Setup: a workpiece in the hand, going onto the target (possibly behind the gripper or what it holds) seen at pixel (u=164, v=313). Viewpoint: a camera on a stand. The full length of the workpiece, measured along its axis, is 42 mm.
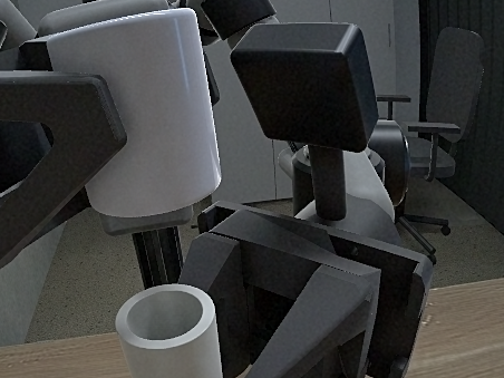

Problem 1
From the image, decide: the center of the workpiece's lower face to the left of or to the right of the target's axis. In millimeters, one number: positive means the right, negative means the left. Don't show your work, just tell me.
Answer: +4.0
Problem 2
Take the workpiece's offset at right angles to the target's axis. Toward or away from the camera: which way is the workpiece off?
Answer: Away from the camera
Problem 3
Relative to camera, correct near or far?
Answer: Near
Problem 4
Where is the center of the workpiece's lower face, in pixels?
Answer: x=155, y=188
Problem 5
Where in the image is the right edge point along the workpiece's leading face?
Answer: x=220, y=175
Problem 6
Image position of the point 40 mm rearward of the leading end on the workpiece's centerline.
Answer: x=121, y=29
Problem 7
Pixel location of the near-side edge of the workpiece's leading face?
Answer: x=162, y=215
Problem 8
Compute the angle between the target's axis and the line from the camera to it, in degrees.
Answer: 52 degrees
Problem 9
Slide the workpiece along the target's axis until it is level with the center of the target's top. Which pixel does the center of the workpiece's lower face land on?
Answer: x=172, y=279
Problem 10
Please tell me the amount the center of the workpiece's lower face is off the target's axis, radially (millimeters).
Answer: 15.1 mm
